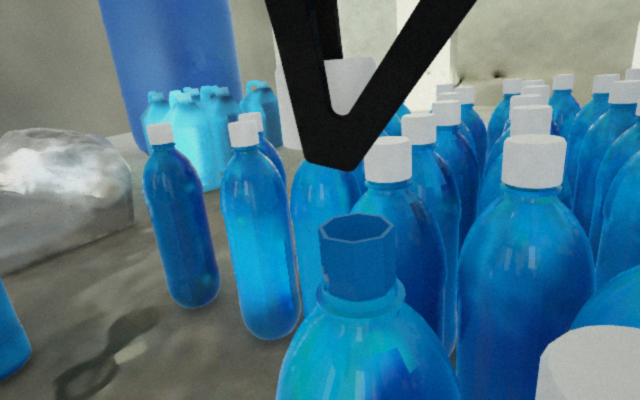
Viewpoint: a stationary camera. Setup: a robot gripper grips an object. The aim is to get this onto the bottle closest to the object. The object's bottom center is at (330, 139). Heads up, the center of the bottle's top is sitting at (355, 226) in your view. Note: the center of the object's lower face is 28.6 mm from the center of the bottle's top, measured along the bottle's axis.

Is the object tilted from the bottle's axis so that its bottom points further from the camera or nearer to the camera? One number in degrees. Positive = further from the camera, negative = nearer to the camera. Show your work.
If it were straight, the object would be seen about 80° from end-on
It's seen about 79° from end-on
Its back end leans 80 - 79 = 1° nearer to the camera, so its bottom points further from the camera
Answer: +1

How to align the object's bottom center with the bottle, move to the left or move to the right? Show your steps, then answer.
Bottom at (330, 139), bottle at (355, 226)
Gap along the axis ≈ 28.6 mm
Pushed straight on, it lands at (337, 221)
Its miss has a component of 17.7 px to the left
Scale that way ≈ 2.94 px/mm
Offset = 17.7 / 2.94 = 6.0 mm
Answer: Right

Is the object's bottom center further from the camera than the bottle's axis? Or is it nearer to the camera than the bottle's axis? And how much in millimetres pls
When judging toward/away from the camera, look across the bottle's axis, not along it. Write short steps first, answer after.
Bottom at (330, 139), bottle at (355, 226)
Gap along the axis ≈ 28.6 mm
Pushed straight on, it lands at (337, 221)
Its miss has a component of 6.6 px further from the camera
Scale that way ≈ 1.15 px/mm
Offset = 6.6 / 1.15 = 5.7 mm
Answer: 5.7 mm further

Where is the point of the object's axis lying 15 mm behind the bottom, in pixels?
(327, 91)

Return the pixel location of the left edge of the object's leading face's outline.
(283, 143)

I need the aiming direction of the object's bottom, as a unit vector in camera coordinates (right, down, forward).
[0.08, 0.94, 0.33]

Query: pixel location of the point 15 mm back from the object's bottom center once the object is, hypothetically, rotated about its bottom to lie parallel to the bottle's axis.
(326, 91)
